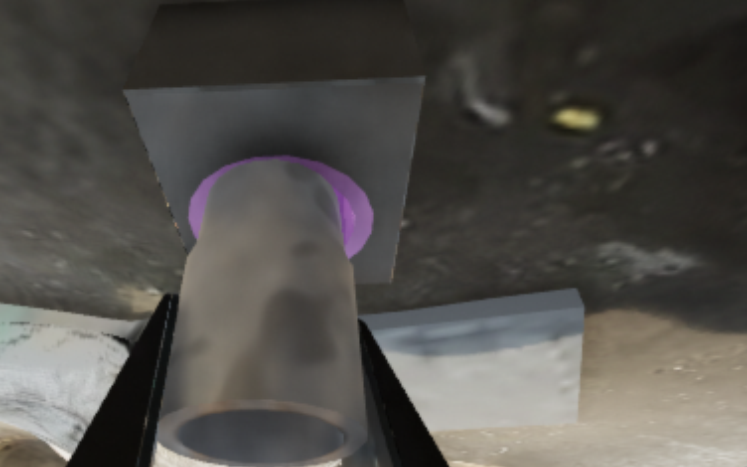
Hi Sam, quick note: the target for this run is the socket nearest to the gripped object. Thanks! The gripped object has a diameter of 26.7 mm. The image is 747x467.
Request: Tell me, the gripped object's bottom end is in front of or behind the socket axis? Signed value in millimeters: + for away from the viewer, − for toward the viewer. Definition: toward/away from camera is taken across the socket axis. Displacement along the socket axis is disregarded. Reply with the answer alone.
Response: -12
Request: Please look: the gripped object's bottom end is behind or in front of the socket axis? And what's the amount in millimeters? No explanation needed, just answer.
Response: 12 mm in front
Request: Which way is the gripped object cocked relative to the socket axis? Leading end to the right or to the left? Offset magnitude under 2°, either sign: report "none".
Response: none
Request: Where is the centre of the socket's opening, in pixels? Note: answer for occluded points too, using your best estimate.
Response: [281, 225]
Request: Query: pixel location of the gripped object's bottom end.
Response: [273, 209]
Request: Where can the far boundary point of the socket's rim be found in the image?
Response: [278, 267]
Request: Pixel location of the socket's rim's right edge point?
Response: [354, 229]
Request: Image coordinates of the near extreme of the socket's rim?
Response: [284, 171]
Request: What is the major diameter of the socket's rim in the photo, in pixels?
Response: 148
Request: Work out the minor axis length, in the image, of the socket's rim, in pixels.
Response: 96
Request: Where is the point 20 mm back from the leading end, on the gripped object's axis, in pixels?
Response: [268, 304]
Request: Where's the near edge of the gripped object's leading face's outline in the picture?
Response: [275, 159]
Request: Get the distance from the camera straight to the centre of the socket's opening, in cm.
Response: 10.0 cm
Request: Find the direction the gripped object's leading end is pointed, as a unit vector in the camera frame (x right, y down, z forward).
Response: [0.01, -0.75, 0.66]
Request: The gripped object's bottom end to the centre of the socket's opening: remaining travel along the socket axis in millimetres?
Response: 7 mm
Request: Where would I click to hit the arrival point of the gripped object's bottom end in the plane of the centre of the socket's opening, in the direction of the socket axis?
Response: [274, 183]
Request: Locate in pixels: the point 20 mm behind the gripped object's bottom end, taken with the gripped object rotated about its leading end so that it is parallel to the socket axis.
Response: [267, 305]
